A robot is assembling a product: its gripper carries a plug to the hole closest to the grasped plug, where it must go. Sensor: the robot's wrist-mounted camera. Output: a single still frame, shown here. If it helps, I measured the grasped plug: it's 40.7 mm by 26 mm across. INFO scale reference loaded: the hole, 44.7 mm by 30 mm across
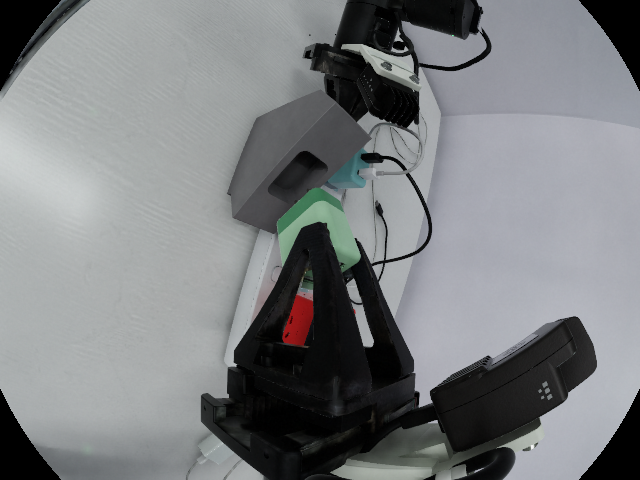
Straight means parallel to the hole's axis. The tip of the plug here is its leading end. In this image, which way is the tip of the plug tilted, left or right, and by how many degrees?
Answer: Right, 6 degrees
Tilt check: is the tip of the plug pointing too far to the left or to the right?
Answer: right
